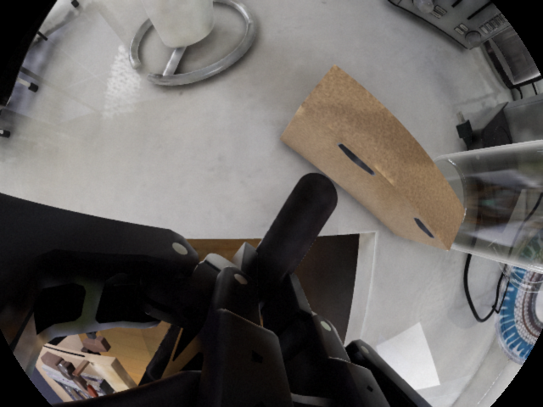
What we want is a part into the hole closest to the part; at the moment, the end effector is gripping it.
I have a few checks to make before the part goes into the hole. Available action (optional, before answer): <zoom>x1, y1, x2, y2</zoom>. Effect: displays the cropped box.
<zoom>210, 50, 440, 280</zoom>
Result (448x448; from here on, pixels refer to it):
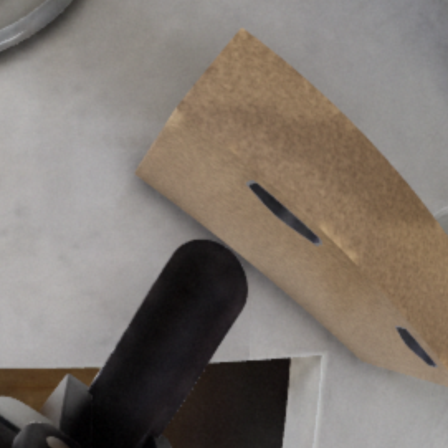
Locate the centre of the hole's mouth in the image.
(284, 214)
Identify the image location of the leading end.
(227, 250)
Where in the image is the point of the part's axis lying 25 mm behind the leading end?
(182, 323)
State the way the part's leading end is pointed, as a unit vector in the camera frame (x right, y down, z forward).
[0.55, -0.80, 0.24]
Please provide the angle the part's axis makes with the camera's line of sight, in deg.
62
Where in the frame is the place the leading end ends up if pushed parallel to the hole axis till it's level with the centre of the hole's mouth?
(263, 193)
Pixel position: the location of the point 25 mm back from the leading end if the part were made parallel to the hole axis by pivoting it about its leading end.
(177, 323)
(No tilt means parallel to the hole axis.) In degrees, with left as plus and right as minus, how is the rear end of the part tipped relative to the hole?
-3°
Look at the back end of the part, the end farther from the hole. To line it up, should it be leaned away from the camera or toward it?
Away
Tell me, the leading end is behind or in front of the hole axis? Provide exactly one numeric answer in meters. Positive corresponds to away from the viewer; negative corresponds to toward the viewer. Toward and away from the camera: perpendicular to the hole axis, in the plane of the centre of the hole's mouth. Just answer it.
-0.005
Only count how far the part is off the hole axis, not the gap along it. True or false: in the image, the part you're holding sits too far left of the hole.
True
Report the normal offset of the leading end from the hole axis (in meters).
0.010
